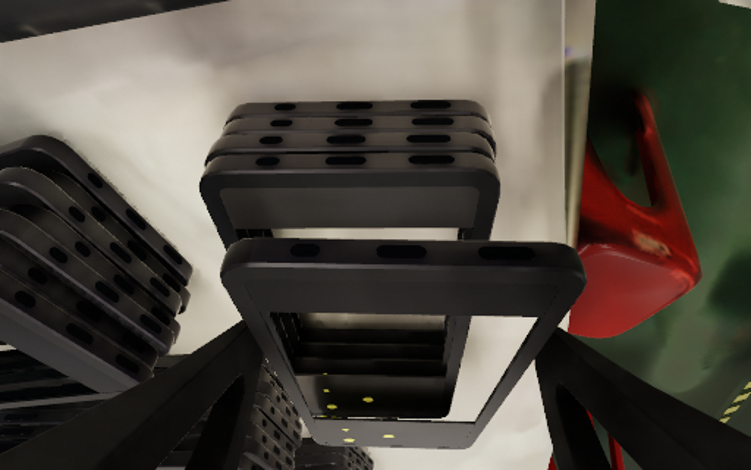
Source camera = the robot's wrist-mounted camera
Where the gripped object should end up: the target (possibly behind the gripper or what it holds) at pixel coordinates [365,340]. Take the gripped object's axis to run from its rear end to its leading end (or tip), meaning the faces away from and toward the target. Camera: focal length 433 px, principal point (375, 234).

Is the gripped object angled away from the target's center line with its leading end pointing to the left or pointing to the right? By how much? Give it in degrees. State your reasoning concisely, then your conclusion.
Leading end at (395, 376)
10 mm back along its center line: (394, 406)
If it were straight, that would be at (394, 405)
The difference has a component of 0.1 px to the right
At about 2.97 px/mm, that's 0.1 / 2.97 = 0.0 mm
Its rear end leans asin(0.0 / 10) = 0° that way
Final answer: 0°

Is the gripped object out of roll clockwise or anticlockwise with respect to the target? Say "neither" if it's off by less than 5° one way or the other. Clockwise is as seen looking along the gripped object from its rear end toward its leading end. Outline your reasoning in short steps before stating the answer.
Across its leading end, its midline runs from (288, 374) to (503, 379)
Matched to the target, that would run from (289, 375) to (504, 378)
So it's rolled about 1° clockwise
Final answer: neither

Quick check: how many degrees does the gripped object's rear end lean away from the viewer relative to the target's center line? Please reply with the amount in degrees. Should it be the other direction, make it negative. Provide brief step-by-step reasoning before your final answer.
If it were straight, the gripped object would be seen about 66° from end-on
It's seen about 71° from end-on
Its rear end leans 71 - 66 = 5° away from the viewer, so its leading end points toward the viewer
Final answer: 5

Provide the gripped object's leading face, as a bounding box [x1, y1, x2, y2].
[216, 235, 591, 435]

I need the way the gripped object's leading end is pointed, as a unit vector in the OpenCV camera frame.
[0.03, -0.80, 0.60]

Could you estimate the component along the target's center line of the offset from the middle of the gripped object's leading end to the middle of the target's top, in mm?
13.9 mm

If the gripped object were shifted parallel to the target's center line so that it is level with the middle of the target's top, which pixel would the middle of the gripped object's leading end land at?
(395, 341)
